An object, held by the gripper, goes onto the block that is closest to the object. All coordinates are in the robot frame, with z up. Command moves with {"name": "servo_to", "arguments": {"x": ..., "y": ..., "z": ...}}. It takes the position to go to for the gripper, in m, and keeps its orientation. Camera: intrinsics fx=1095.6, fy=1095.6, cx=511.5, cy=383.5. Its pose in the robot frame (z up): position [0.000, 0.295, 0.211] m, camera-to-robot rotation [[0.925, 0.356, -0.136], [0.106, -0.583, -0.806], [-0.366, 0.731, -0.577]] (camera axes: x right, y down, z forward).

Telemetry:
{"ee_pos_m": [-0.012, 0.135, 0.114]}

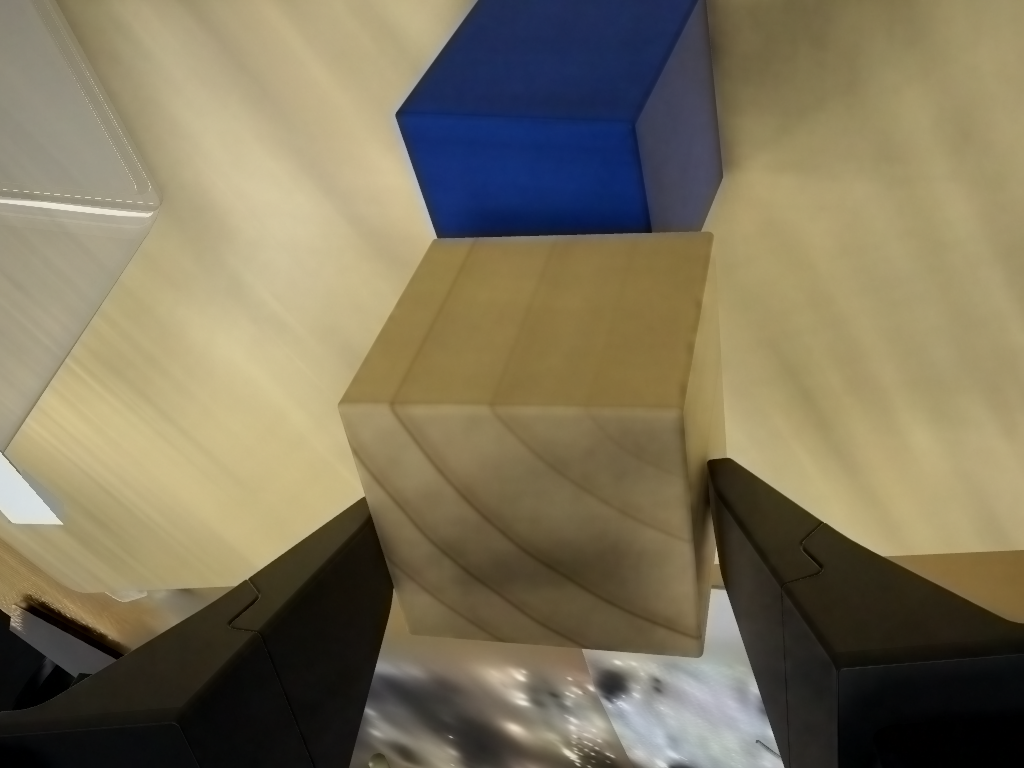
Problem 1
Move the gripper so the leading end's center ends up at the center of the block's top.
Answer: {"name": "servo_to", "arguments": {"x": -0.033, "y": 0.133, "z": 0.085}}
